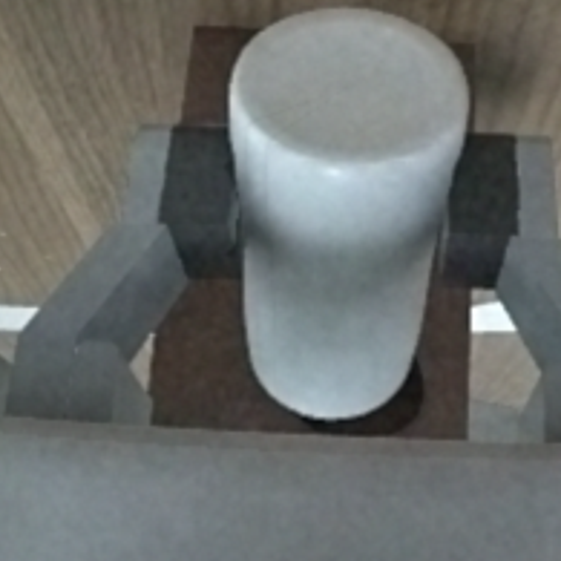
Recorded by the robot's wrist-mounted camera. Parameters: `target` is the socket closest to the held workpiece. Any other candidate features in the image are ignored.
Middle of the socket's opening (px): (356, 372)
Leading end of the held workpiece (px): (330, 352)
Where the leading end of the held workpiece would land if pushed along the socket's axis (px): (328, 369)

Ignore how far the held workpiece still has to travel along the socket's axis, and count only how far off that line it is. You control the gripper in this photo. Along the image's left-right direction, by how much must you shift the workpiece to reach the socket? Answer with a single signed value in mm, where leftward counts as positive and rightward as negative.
-5.9 mm

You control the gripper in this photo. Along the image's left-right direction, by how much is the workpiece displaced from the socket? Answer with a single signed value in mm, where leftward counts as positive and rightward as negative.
+5.9 mm
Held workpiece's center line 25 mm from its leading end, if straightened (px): (334, 319)
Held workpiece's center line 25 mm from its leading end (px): (335, 288)

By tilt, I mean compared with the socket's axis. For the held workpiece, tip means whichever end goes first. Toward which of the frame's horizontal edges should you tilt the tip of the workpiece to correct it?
Toward the top edge
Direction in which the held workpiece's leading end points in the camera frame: [-0.04, 0.52, 0.86]
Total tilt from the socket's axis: 13°
